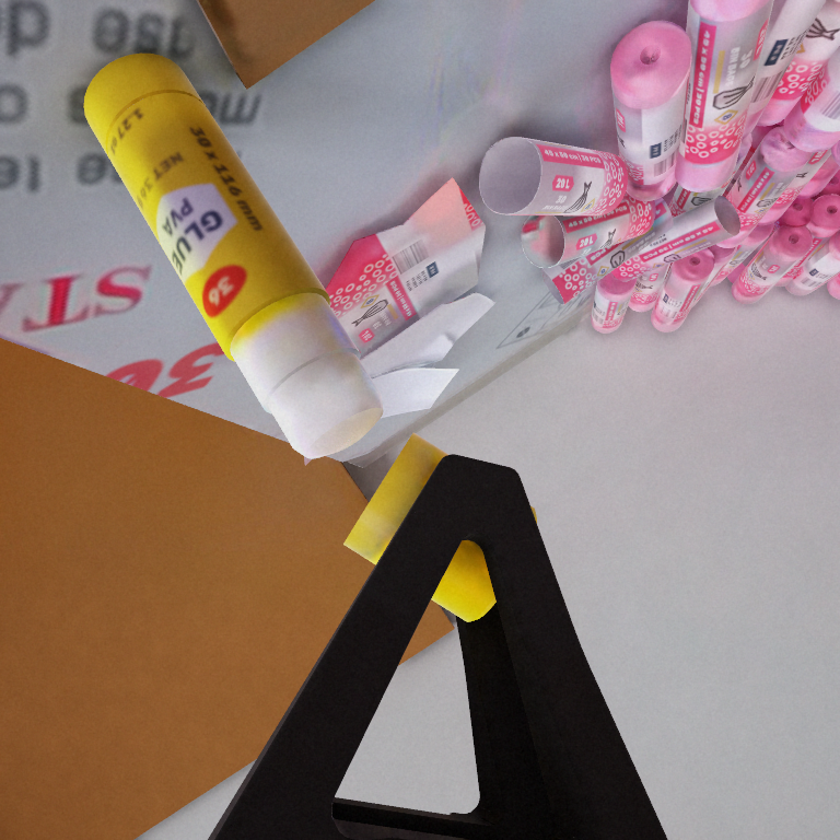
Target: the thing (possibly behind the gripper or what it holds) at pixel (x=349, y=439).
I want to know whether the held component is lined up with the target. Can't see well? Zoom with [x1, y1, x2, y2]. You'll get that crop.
[250, 360, 550, 660]
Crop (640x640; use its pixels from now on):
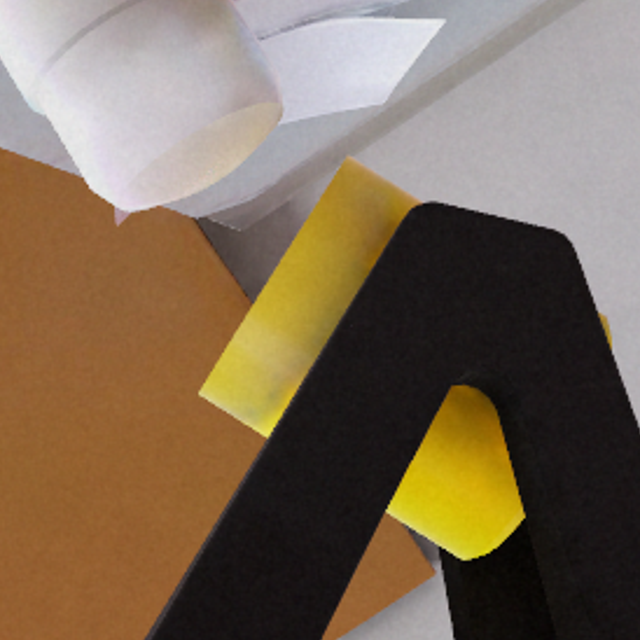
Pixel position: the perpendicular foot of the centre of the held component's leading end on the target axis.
(275, 272)
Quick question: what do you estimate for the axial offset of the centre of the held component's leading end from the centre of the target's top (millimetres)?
11.5 mm
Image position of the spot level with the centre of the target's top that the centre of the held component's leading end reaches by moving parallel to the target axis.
(209, 171)
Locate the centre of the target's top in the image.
(211, 170)
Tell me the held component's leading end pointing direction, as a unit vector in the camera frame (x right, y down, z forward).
[-0.85, -0.53, 0.01]
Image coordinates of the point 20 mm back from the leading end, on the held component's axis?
(457, 388)
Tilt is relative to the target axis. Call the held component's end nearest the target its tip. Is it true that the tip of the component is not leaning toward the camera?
No
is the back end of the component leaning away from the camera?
yes
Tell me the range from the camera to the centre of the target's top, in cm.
13.4 cm
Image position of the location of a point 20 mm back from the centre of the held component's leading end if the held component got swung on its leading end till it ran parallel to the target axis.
(391, 460)
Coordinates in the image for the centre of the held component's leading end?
(274, 273)
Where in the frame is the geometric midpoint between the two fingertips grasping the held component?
(459, 275)
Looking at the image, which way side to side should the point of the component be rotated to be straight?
Right
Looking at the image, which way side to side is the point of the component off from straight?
Left
